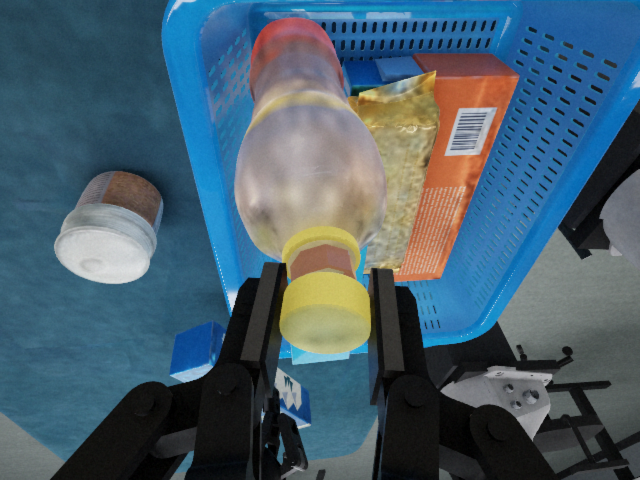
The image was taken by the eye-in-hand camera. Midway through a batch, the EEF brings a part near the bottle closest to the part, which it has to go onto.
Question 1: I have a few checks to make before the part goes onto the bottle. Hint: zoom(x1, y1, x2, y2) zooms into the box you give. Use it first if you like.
zoom(260, 220, 410, 370)
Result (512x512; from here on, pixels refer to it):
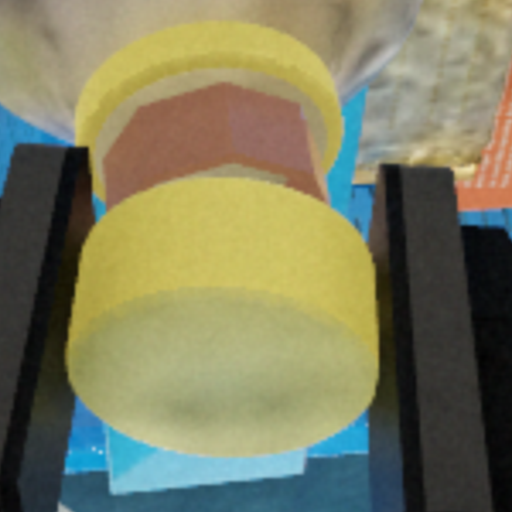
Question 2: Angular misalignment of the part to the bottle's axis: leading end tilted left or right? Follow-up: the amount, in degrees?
right, 8°
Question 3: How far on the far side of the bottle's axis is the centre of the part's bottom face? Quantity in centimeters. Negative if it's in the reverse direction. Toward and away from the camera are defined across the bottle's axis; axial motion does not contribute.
-0.2
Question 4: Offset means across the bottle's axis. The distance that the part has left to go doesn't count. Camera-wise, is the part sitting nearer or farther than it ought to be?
nearer
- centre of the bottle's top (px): (222, 229)
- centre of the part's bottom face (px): (226, 265)
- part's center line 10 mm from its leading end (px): (223, 351)
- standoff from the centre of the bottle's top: 0.6 cm
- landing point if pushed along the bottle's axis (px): (219, 215)
